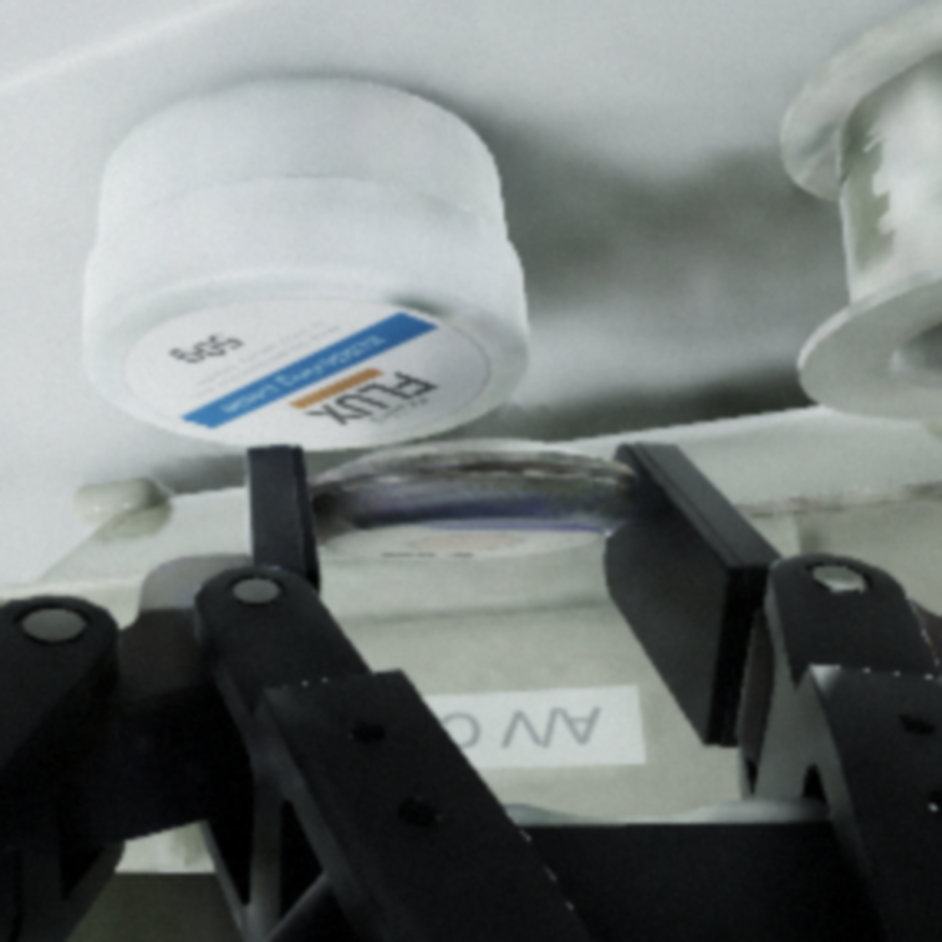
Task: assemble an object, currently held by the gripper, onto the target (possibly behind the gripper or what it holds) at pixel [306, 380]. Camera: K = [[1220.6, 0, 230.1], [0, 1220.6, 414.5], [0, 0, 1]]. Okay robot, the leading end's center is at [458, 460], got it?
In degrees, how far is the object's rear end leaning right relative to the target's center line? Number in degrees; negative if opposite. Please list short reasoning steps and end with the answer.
Leading end at [458, 460]
10 mm back along its center line: [464, 537]
If it were straight, that would be at [463, 534]
The difference has a component of 1.6 px right
At about 8.06 px/mm, that's 1.6 / 8.06 = 0.2 mm
Its rear end leans asin(0.2 / 10) = 1° that way, so its leading end points left
Final answer: 1
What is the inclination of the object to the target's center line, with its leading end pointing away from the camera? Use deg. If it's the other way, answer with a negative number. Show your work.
If it were straight, the object would be seen about 70° from end-on
It's seen about 78° from end-on
Its rear end leans 78 - 70 = 8° away from the camera, so its leading end points toward the camera
Final answer: -8
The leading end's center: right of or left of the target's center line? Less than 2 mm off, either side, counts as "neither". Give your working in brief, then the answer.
Leading end at [458, 460], target at [306, 380]
Gap along the axis ≈ 11.1 mm
Pushed straight on, it lands at [454, 381]
Its miss has a component of 148.4 px right
Scale that way ≈ 7.61 px/mm
Offset = 148.4 / 7.61 = 19.5 mm
Final answer: Right
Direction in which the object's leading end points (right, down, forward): [-0.02, -0.97, 0.25]
